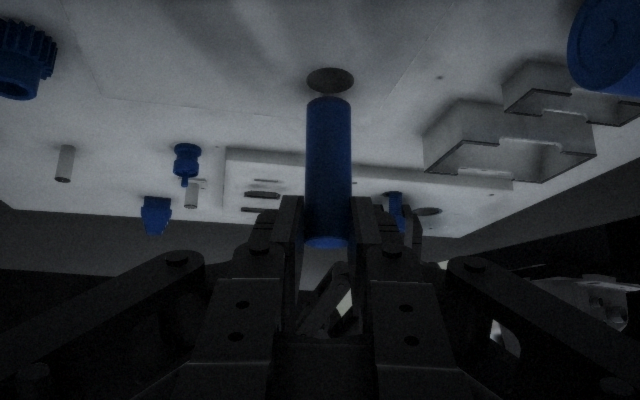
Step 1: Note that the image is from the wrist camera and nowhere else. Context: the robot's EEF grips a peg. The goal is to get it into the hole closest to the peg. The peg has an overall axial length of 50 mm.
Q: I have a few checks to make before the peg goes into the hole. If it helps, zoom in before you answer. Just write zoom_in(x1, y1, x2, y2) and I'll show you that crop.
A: zoom_in(230, 30, 470, 270)
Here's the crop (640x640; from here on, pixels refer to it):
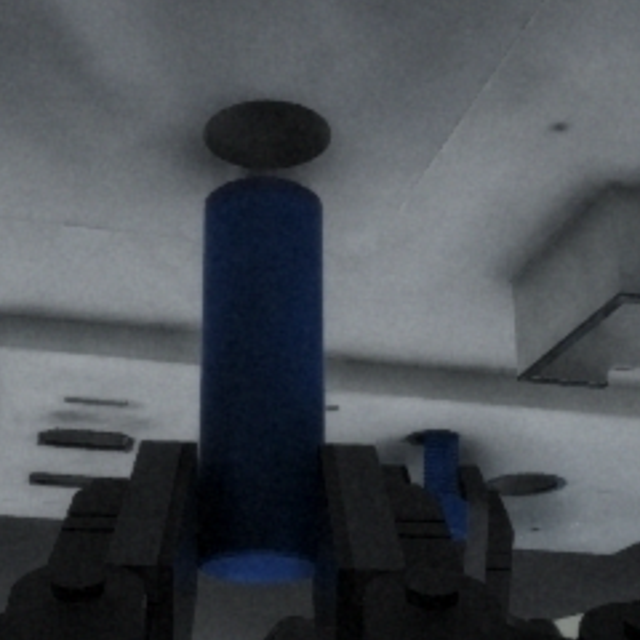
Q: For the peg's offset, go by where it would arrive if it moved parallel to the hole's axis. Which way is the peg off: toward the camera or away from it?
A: Away from the camera, 5.8 mm.
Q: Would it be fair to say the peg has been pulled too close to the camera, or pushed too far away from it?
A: pushed
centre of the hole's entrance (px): (267, 137)
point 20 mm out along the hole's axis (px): (266, 274)
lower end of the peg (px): (263, 204)
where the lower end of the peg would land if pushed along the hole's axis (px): (263, 160)
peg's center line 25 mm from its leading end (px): (261, 377)
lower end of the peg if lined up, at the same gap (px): (267, 183)
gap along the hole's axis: 6.8 mm
